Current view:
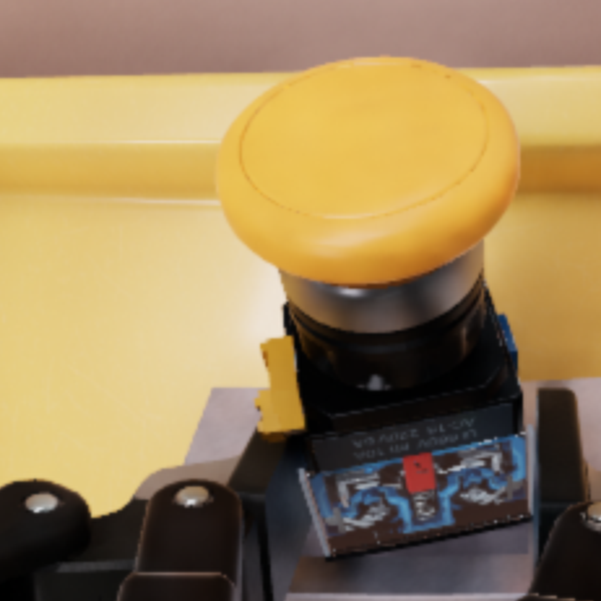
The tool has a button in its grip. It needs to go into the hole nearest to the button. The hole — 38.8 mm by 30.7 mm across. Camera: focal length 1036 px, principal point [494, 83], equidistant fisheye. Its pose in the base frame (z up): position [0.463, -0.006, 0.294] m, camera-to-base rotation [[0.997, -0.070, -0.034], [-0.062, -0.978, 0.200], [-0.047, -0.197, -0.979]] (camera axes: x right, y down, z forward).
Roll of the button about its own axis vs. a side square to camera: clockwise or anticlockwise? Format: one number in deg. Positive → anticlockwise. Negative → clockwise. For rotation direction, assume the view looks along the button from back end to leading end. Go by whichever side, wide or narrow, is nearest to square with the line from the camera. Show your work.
Across its leading end, its midline runs from [316, 495] to [517, 456]
Square to the camera, that would run from [315, 492] to [518, 460]
So it's rolled about 3° anticlockwise
Final answer: 3

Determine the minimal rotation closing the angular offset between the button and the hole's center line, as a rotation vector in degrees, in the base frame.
[-12, -1, 2]

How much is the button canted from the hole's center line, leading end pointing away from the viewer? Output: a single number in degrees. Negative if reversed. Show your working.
If it were straight, the button would be seen about 46° from end-on
It's seen about 33° from end-on
Its back end leans 46 - 33 = 13° toward the viewer, so its leading end points away from the viewer
Final answer: 13

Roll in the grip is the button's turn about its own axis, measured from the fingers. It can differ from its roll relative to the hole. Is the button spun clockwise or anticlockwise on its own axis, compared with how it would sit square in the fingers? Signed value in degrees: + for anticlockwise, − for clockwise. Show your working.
Across its leading end, its midline runs from [316, 495] to [517, 456]
Square in the fingers, that would run from [316, 473] to [520, 479]
So it's rolled about 15° anticlockwise
Final answer: 15

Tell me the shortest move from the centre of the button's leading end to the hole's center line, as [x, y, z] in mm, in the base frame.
[0.0, -0.2, 0.3]

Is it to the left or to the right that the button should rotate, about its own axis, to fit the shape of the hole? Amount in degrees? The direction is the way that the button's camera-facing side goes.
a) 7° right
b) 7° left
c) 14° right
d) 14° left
d

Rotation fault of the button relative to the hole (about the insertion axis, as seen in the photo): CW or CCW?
CCW
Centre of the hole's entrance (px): [419, 492]
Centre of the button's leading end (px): [417, 477]
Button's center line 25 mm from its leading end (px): [402, 392]
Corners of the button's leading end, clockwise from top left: [307, 433], [498, 397], [537, 521], [326, 563]
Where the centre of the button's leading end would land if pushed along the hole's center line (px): [419, 491]
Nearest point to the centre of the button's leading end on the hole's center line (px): [417, 478]
